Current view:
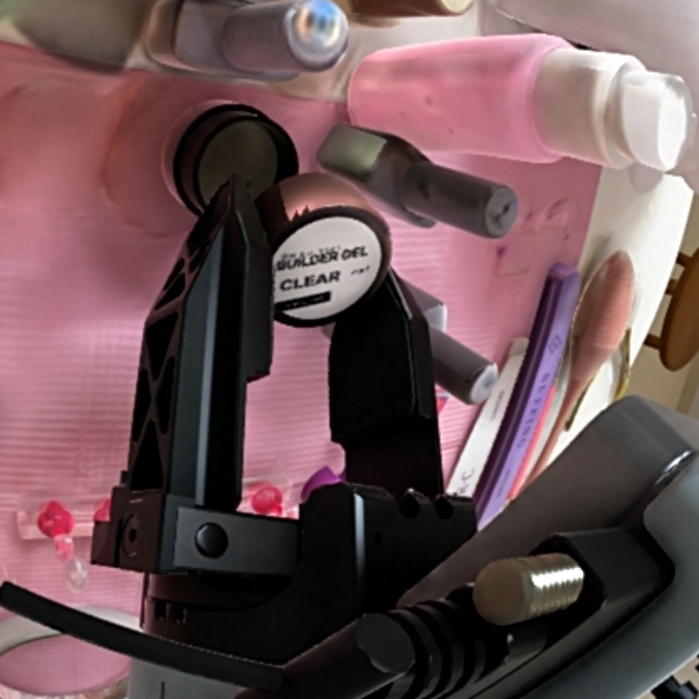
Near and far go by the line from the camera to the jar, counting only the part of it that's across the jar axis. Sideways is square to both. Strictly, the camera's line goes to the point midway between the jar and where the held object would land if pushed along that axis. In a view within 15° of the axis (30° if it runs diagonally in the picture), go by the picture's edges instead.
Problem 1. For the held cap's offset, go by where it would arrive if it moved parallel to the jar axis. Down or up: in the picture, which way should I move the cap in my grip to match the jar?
up

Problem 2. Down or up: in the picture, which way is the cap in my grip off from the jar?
down

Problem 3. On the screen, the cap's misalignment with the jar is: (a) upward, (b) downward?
(b) downward

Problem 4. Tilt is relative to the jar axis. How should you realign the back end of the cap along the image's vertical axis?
Tilt it up

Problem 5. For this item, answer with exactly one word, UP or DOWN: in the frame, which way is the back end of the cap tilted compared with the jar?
DOWN

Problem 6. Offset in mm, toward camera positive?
-11.0 mm

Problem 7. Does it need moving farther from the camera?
No.
